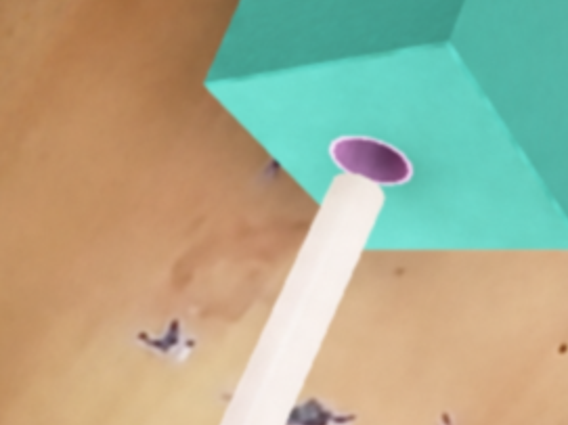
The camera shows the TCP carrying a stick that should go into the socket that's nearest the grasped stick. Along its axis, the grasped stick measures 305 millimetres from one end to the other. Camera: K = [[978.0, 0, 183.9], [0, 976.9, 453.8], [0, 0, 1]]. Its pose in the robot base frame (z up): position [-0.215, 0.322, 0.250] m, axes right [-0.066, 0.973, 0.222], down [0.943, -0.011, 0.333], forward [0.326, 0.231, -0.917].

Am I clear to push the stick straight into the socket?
No. Swing the stick's rear end 6° farther from the camera, pivoting on its leading end. Then slide it straight in.
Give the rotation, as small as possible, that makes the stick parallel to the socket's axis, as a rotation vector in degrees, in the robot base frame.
[1, 5, 3]
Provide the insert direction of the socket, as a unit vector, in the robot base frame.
[-0.83, 0.42, -0.37]
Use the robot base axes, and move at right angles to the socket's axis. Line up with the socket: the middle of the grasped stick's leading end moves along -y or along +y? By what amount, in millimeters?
0.2 mm +y
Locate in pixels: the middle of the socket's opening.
[370, 161]
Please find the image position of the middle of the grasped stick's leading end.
[358, 190]
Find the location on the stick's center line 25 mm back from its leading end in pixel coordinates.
[313, 298]
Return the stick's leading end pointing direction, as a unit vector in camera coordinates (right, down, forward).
[0.39, -0.88, 0.27]
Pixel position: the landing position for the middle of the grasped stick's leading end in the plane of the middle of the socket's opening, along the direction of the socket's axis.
[370, 159]
